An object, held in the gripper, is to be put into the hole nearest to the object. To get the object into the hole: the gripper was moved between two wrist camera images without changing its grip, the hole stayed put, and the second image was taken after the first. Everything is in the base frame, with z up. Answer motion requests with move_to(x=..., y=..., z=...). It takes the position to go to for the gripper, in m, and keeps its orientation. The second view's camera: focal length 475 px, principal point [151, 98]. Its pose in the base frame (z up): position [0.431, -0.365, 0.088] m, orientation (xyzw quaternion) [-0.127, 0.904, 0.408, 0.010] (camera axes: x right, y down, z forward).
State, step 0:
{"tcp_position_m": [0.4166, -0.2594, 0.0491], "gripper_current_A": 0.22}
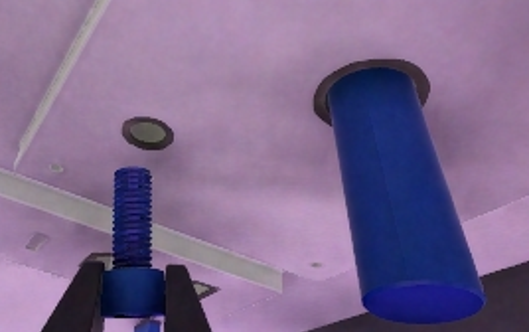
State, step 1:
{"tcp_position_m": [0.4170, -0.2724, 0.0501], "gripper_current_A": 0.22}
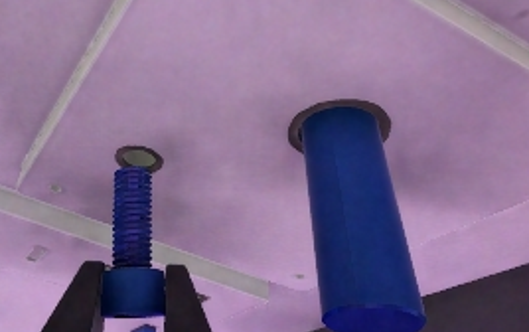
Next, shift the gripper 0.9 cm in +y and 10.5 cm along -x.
move_to(x=0.3120, y=-0.2634, z=0.0501)
